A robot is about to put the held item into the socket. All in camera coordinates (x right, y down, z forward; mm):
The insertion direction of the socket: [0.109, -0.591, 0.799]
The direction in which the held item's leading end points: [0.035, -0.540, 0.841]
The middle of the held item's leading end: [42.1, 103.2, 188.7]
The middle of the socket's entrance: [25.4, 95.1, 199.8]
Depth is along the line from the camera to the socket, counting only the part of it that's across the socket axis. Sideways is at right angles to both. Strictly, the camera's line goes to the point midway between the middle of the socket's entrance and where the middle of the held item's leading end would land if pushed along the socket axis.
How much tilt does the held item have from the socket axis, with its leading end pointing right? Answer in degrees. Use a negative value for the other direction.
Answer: -5
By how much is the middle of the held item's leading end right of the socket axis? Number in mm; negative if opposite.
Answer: 18.0
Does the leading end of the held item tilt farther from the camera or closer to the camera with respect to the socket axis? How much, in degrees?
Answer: 3° farther
